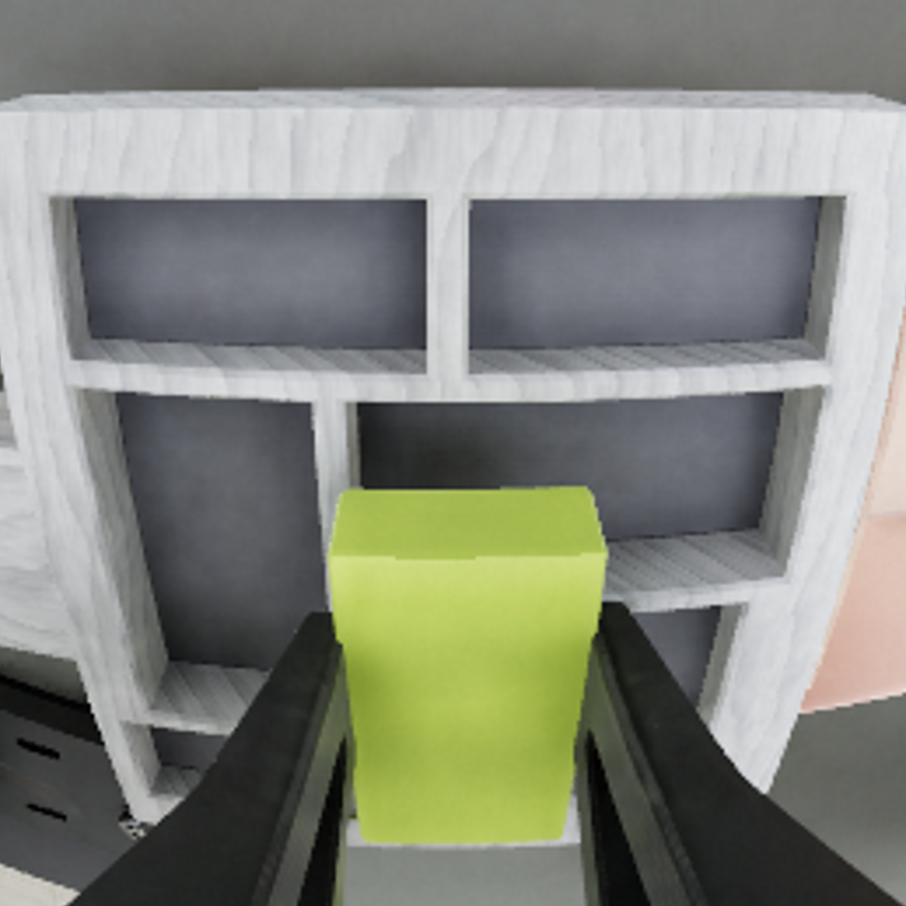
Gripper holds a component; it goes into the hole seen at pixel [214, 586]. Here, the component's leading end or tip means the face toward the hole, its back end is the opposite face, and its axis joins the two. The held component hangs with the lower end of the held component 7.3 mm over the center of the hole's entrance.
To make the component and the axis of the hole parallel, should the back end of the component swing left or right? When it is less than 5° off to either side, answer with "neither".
neither
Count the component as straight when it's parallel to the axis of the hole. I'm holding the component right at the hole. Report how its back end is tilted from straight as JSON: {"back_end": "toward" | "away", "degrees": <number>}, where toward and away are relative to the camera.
{"back_end": "away", "degrees": 2}
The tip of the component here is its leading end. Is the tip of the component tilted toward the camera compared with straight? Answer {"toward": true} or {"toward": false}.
{"toward": true}
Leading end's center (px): (463, 658)
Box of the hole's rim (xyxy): [68, 386, 342, 734]
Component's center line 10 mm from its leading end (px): (464, 714)
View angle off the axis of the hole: 43°
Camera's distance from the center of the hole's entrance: 12.4 cm
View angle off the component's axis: 47°
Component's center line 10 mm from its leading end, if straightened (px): (464, 712)
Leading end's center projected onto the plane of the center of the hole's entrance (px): (462, 622)
